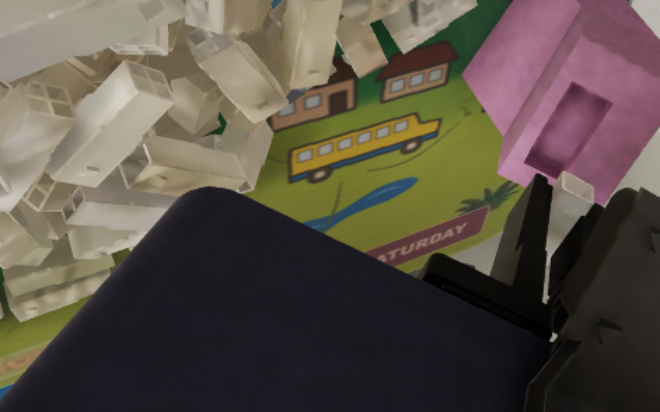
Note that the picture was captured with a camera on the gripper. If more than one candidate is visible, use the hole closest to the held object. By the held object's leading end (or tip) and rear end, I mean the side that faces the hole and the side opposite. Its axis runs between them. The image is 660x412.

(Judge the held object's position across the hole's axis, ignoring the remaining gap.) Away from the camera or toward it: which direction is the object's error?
Away from the camera.

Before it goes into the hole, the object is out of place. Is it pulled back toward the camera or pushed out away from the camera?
Pushed out

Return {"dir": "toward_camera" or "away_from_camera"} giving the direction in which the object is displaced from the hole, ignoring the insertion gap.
{"dir": "away_from_camera"}

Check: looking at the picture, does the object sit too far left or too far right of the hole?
Too far left

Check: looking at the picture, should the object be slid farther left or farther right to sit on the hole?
Farther right

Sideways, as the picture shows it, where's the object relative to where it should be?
Too far left
